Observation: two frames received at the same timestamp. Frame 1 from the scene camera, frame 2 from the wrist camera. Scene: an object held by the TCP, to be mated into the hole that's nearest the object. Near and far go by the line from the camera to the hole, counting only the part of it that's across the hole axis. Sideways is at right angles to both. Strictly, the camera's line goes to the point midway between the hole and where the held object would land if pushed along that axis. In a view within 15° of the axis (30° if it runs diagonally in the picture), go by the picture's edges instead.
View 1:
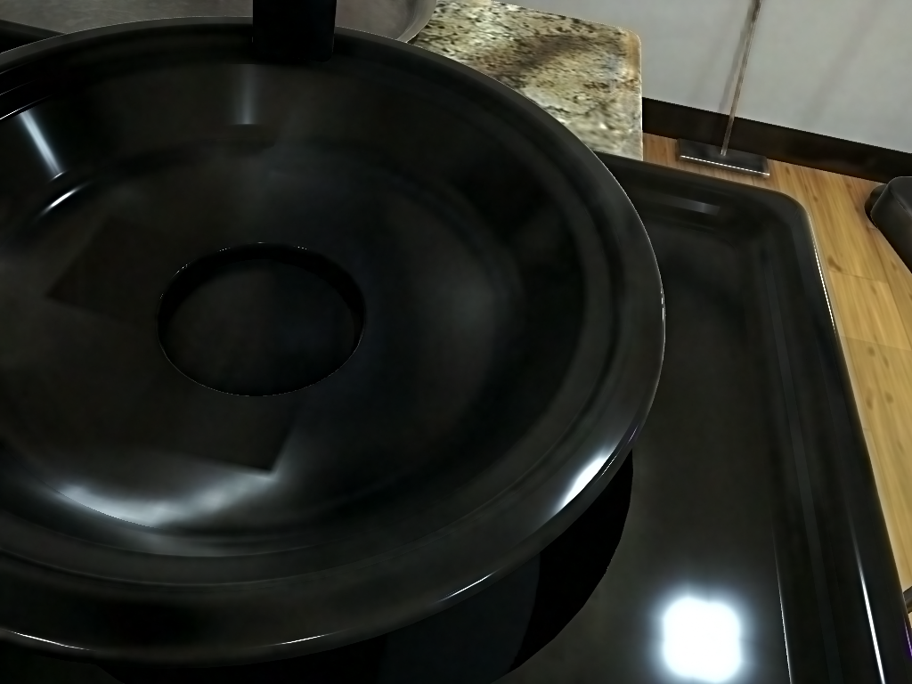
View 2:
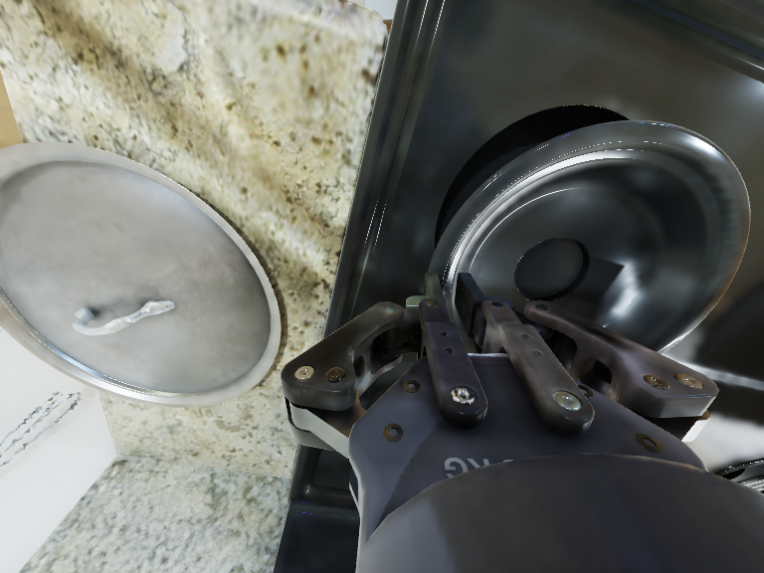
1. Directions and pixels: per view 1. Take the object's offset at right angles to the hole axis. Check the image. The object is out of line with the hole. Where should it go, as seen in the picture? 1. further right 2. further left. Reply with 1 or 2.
1
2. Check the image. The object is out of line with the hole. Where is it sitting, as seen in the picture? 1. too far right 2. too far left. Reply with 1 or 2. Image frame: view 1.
2
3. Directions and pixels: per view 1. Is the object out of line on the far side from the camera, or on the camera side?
On the far side from the camera, 5.0 mm.
